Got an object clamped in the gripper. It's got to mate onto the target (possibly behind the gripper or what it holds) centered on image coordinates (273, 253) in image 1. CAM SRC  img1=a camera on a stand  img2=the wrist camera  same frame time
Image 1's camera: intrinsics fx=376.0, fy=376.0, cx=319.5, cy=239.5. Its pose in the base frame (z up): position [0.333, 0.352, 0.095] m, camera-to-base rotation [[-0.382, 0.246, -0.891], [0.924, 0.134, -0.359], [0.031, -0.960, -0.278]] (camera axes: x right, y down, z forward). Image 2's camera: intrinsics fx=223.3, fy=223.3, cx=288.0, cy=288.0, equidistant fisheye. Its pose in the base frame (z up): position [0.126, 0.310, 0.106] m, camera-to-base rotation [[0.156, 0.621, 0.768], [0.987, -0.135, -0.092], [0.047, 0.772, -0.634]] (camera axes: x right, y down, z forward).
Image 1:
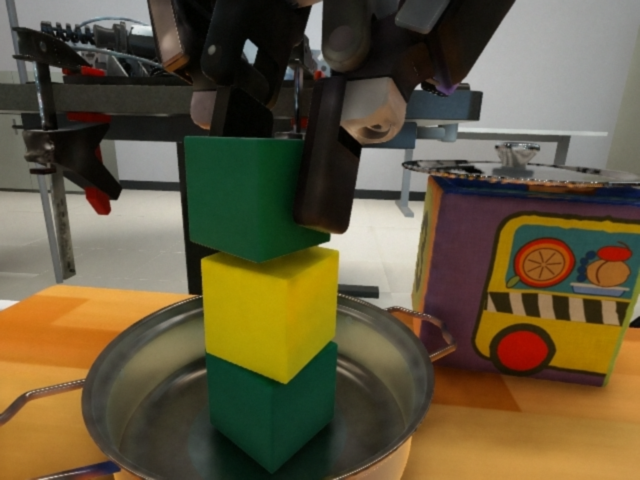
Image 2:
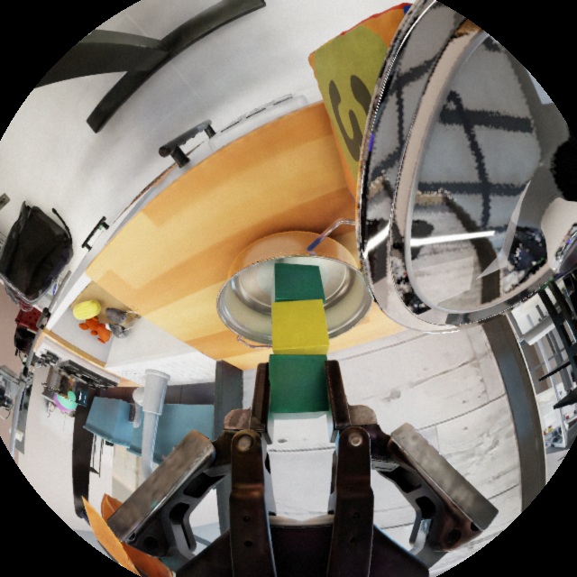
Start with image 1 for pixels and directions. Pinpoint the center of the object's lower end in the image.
[261, 241]
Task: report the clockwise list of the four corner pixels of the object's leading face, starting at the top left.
[188, 241], [263, 225], [331, 241], [258, 264]
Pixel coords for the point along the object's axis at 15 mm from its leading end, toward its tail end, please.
[261, 190]
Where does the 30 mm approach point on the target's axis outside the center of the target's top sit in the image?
[273, 147]
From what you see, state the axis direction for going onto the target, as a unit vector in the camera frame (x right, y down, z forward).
[-0.03, 0.96, 0.28]
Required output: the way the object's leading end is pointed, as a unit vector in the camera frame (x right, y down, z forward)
[-0.03, 0.96, 0.26]
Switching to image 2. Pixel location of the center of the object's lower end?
[294, 364]
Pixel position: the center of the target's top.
[301, 358]
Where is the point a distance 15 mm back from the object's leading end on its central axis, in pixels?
[295, 390]
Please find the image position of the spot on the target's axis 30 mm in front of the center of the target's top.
[305, 411]
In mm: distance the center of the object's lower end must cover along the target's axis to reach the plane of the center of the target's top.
3 mm
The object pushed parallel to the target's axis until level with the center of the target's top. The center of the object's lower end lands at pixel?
[294, 359]
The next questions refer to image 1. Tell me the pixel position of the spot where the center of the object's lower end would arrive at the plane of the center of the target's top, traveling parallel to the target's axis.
[261, 251]
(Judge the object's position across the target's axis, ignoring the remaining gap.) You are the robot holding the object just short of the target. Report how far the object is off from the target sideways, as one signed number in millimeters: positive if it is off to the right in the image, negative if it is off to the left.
-3 mm
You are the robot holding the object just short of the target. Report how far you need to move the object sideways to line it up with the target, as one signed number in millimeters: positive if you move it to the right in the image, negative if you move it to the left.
+3 mm
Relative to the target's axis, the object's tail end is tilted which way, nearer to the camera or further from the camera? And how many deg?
0.9° further
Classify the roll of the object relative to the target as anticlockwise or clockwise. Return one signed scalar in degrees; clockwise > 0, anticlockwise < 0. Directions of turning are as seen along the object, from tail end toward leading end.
9.8
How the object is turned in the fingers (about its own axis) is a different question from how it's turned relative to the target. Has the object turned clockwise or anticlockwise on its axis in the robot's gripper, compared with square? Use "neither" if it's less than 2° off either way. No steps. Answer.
Clockwise
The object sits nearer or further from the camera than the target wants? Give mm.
Further, 2 mm.
